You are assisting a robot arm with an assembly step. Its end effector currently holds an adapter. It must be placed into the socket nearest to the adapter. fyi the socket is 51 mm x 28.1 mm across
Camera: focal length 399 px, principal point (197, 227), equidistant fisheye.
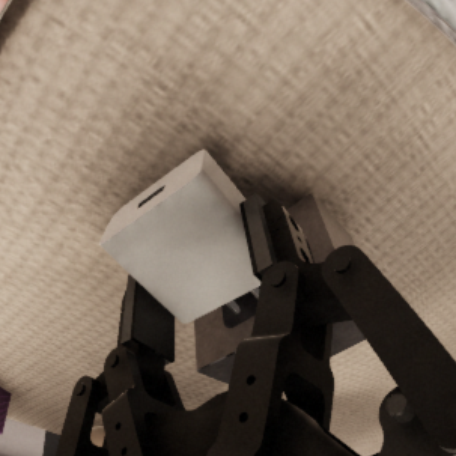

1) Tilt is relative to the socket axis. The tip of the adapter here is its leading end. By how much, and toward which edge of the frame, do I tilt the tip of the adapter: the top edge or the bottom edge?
12° toward the top edge

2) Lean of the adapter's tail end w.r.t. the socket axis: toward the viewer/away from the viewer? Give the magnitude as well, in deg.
away, 8°

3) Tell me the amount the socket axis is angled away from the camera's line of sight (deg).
47°

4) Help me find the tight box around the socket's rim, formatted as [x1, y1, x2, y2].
[219, 229, 320, 332]

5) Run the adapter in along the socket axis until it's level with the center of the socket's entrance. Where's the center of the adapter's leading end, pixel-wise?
(255, 308)

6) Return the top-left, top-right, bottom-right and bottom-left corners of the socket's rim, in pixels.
(219, 284), (304, 229), (320, 278), (224, 332)

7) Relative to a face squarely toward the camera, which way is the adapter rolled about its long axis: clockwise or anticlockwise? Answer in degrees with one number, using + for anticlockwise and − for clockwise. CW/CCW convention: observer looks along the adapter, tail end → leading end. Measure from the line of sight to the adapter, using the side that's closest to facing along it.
-27

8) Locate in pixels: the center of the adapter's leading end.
(250, 305)

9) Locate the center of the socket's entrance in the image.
(264, 281)

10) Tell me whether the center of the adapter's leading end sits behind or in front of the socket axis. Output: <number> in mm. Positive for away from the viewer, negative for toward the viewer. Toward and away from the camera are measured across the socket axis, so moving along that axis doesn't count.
-4

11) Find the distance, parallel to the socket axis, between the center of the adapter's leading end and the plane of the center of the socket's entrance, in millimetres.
3 mm

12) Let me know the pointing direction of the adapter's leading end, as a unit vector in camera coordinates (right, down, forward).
[0.62, 0.69, 0.36]

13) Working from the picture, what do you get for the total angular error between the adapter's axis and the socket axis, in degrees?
14°
